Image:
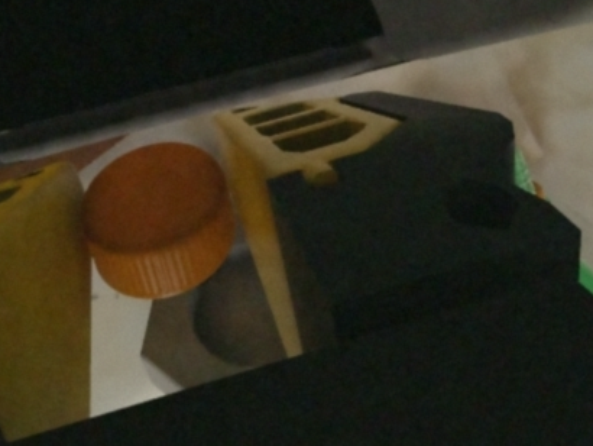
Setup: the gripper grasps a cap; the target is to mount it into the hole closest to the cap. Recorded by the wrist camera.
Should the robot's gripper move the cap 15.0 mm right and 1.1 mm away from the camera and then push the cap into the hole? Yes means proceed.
No. Swing the cap's rear end 4° towards the camera, pivoting on its leading end. Then make that move, and guide it straight in.
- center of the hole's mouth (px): (250,298)
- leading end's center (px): (165,233)
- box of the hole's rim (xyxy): [188, 242, 315, 366]
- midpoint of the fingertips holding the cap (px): (151,166)
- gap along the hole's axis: 33.4 mm
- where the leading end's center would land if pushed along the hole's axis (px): (193,321)
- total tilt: 4°
